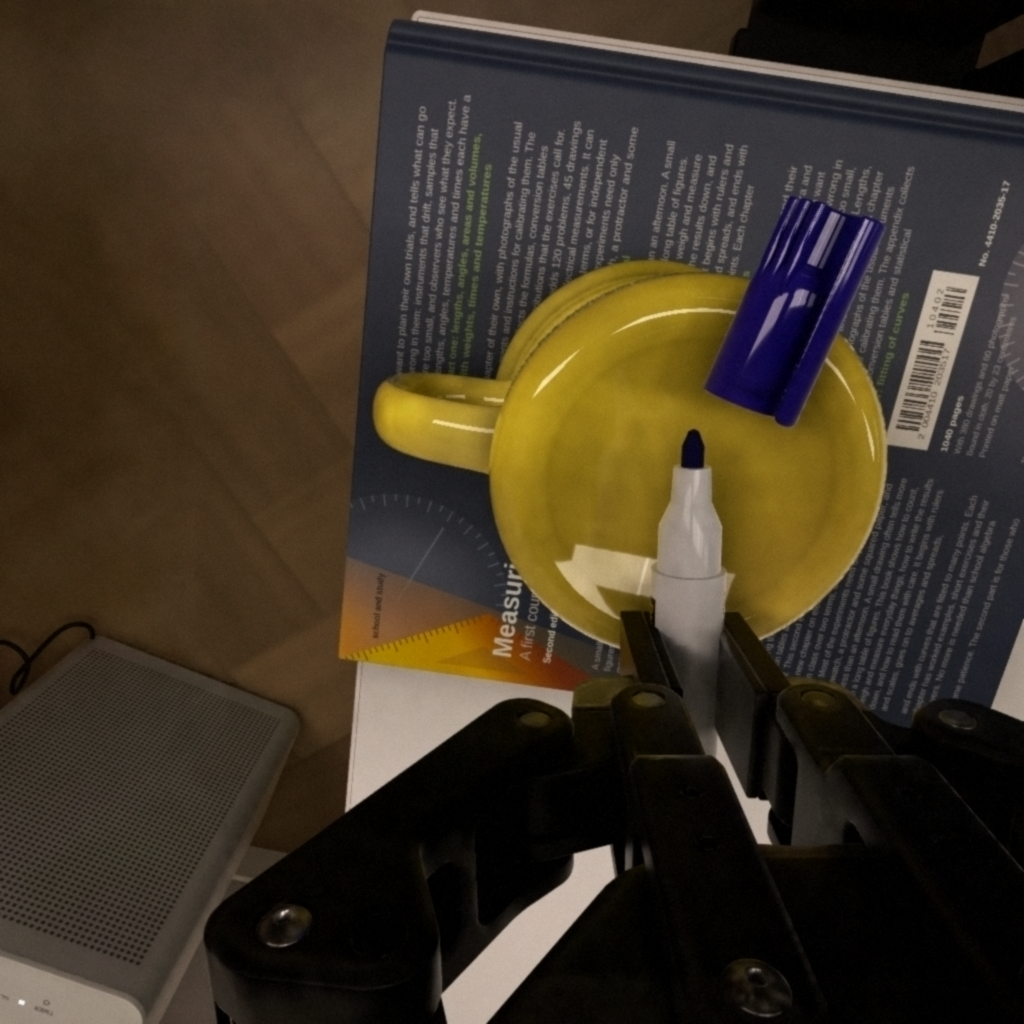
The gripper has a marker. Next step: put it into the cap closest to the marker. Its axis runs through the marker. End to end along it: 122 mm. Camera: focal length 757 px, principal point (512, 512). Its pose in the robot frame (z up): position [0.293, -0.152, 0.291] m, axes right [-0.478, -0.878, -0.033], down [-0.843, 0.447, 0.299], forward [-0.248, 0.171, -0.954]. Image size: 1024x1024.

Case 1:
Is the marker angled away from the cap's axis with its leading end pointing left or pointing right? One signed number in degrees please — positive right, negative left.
-21

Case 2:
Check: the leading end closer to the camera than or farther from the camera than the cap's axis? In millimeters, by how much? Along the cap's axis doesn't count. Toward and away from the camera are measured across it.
Hard to tell from this view: somewhere between 14.0 mm closer and 3.0 mm closer. I'd look again from closer, or from another side.

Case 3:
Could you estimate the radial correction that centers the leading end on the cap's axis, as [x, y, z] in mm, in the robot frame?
[-5.5, -5.1, -4.1]

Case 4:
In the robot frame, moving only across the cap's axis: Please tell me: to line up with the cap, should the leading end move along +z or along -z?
-z

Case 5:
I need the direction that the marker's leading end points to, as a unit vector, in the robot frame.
[0.88, -0.46, -0.08]

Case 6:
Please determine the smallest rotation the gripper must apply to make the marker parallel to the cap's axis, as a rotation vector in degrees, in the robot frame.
[-4, -4, -20]
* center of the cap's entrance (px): (739, 402)
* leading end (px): (693, 428)
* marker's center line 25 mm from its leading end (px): (689, 552)
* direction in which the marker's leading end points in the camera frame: [-0.01, -0.98, -0.22]
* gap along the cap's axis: 7.2 mm
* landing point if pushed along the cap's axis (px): (709, 393)
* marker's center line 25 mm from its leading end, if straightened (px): (644, 541)
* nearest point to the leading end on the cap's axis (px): (724, 436)
